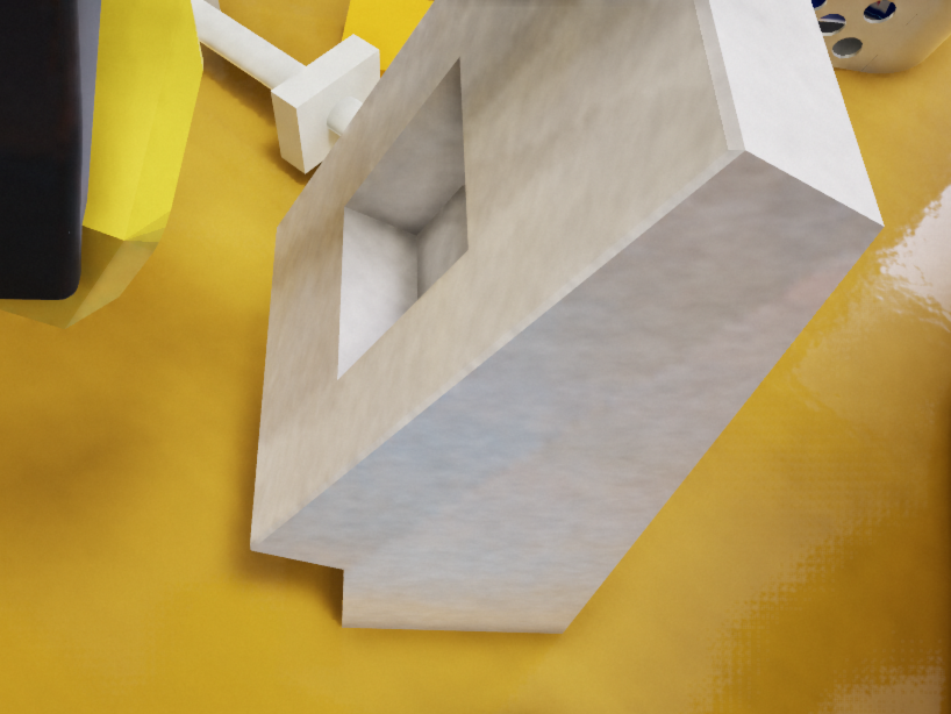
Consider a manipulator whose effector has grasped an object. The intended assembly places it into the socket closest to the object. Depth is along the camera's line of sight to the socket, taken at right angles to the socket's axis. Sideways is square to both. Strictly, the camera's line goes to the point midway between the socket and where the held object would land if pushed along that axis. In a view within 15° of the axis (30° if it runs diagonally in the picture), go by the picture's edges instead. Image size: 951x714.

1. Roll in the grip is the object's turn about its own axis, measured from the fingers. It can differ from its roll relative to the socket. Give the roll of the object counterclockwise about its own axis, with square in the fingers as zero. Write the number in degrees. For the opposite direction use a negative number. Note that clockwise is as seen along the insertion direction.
-11
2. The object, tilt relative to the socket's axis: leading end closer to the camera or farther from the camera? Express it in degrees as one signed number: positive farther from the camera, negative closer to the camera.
0
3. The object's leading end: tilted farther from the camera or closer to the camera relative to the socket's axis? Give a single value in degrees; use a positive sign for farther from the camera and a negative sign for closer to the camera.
0
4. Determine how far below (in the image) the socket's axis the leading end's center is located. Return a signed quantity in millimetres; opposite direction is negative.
7
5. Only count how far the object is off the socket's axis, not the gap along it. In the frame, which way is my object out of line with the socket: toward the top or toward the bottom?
bottom
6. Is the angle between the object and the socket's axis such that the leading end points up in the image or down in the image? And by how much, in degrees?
down, 1 deg
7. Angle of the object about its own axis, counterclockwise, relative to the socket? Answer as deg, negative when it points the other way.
-14
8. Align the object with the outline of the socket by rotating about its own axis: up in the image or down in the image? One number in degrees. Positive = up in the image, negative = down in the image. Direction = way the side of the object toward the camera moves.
14
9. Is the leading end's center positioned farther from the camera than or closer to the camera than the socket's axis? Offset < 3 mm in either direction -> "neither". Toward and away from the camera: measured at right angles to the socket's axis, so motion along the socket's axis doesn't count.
closer
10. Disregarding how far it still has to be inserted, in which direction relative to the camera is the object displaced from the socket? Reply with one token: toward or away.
toward
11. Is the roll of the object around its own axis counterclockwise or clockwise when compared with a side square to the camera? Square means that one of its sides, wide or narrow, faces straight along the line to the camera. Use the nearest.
counterclockwise
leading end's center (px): [156, 184]
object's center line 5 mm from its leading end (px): [117, 169]
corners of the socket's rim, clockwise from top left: [459, 56], [468, 249], [337, 379], [344, 206]
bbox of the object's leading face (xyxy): [107, 31, 214, 317]
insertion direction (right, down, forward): [0.87, 0.24, 0.43]
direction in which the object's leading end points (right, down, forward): [0.86, 0.25, 0.43]
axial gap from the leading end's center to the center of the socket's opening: 35 mm
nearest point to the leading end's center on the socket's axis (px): [165, 131]
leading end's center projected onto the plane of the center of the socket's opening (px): [397, 275]
